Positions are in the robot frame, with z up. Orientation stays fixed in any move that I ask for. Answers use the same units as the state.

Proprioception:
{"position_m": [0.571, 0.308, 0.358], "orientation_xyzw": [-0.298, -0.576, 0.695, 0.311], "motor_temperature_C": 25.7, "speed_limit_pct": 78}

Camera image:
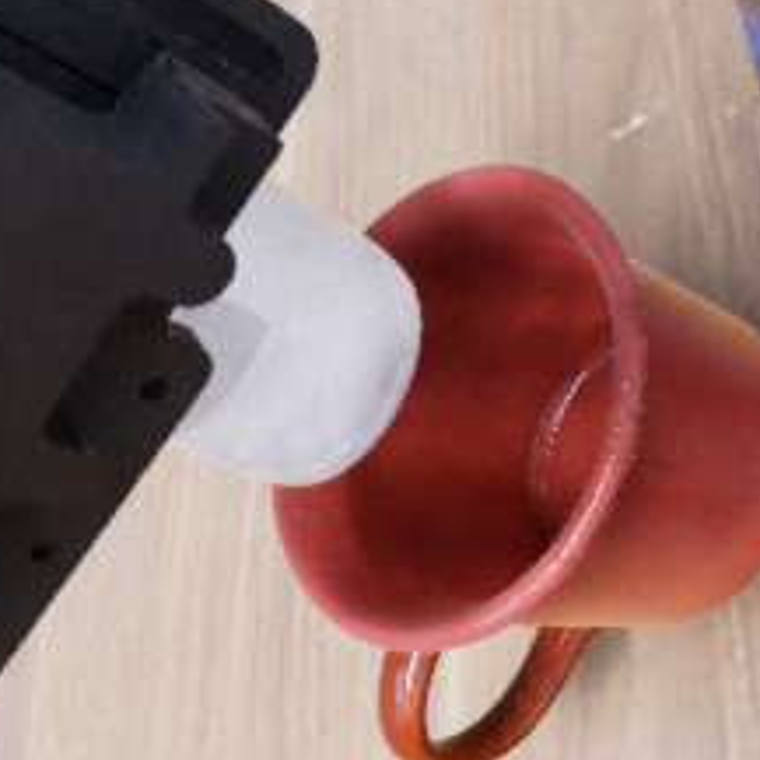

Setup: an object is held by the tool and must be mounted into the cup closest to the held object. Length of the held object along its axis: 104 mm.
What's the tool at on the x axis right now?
0.571
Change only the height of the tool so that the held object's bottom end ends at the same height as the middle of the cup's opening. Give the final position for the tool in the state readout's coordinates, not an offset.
[0.571, 0.308, 0.351]
